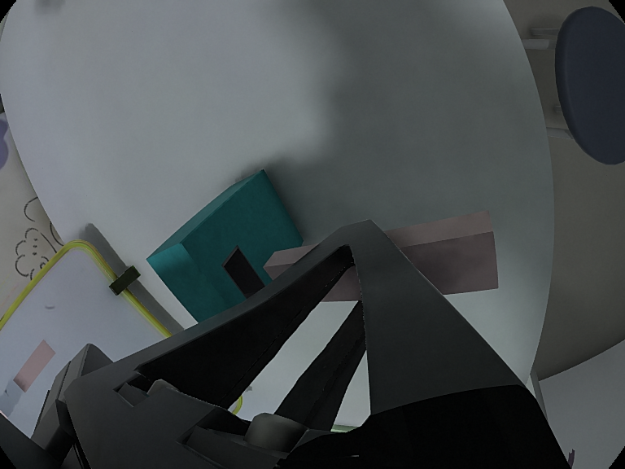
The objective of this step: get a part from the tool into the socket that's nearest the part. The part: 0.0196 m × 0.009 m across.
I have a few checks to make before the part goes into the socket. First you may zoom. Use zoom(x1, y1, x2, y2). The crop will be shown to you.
zoom(110, 119, 460, 469)
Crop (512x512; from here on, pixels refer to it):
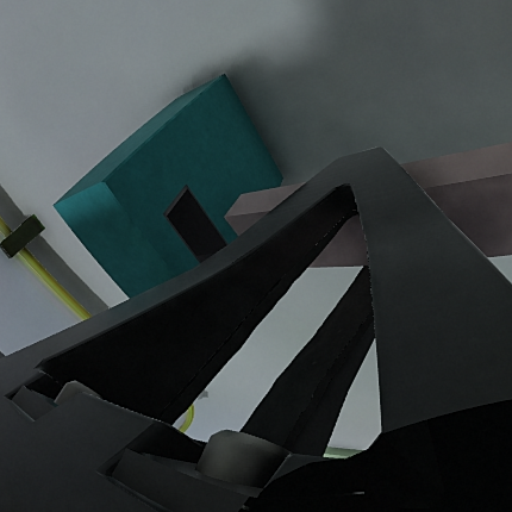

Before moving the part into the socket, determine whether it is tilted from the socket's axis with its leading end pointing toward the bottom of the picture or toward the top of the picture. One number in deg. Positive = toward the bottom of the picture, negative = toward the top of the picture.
-6

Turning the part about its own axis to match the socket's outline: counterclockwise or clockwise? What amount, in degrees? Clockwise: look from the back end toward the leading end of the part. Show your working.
Across its leading end, its midline runs from (232, 205) to (270, 256)
Matched to the socket, that would run from (233, 204) to (270, 257)
So it's rolled about 2° counterclockwise
=> clockwise, 2 deg

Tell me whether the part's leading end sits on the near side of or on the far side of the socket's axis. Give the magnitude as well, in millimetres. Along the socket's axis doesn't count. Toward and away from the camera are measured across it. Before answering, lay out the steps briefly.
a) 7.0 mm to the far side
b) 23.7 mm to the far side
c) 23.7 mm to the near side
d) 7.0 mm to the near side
Leading end at (252, 231), socket at (200, 234)
Gap along the axis ≈ 12.1 mm
Pushed straight in, it lands at (218, 239)
Its miss has a component of 15.7 px to the far side
Scale that way ≈ 2.24 px/mm
Offset = 15.7 / 2.24 = 7.0 mm
=> a

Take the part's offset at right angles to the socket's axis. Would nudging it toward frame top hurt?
No

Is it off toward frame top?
No

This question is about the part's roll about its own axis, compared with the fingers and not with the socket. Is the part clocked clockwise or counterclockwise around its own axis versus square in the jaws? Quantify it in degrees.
counterclockwise, 1 deg

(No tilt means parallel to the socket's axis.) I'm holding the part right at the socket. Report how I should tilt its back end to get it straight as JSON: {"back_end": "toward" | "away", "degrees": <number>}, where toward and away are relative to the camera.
{"back_end": "away", "degrees": 13}

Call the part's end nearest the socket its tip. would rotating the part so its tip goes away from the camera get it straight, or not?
no
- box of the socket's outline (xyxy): [166, 188, 230, 279]
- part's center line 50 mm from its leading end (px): (432, 212)
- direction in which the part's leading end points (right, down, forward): [-0.78, 0.17, 0.61]
